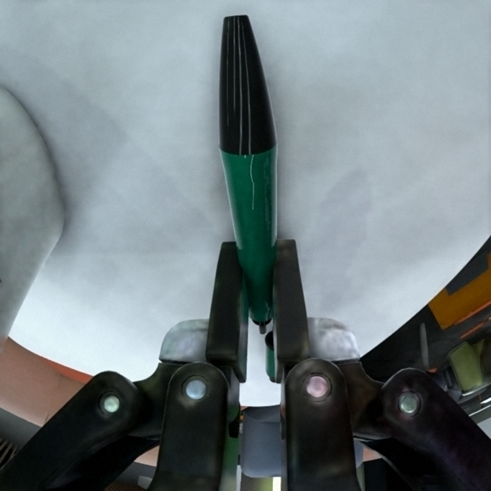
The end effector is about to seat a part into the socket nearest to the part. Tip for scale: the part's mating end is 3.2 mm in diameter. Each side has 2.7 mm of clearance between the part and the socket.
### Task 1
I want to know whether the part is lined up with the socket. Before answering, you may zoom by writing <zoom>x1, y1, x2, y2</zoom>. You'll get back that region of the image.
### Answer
<zoom>200, 270, 320, 390</zoom>
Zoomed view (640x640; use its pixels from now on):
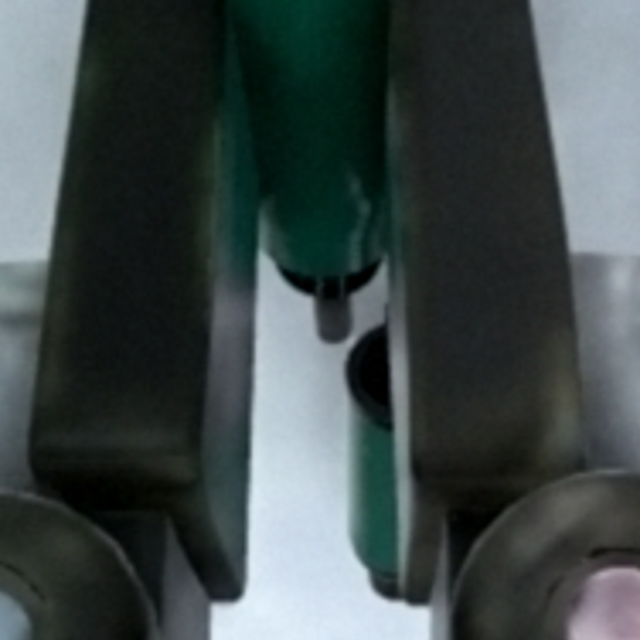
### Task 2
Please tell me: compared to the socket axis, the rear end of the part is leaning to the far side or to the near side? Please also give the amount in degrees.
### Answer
near side, 10 degrees
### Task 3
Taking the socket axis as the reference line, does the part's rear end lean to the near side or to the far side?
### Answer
near side
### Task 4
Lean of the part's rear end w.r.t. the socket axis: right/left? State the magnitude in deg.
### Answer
0 degrees
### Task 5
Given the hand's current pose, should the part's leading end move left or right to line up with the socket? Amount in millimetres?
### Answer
right, 6.2 mm
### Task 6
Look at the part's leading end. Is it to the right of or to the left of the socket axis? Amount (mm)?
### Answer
left, 6.2 mm
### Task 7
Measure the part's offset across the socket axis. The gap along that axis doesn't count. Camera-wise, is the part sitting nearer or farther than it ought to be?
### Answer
nearer
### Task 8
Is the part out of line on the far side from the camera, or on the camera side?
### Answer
On the camera side, 3.4 mm.
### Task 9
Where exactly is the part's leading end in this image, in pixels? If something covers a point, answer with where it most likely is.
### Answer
(333, 327)
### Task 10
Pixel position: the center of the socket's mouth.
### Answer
(405, 369)
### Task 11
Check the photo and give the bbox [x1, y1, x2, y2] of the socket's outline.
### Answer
[359, 330, 451, 409]
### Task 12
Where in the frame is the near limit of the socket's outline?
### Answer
(406, 410)
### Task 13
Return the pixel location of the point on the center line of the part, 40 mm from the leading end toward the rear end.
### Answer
(315, 70)
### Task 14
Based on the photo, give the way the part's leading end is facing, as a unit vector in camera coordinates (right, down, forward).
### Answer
[0.08, 0.66, 0.75]
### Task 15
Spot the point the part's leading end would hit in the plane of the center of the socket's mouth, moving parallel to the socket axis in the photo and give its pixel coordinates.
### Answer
(337, 402)
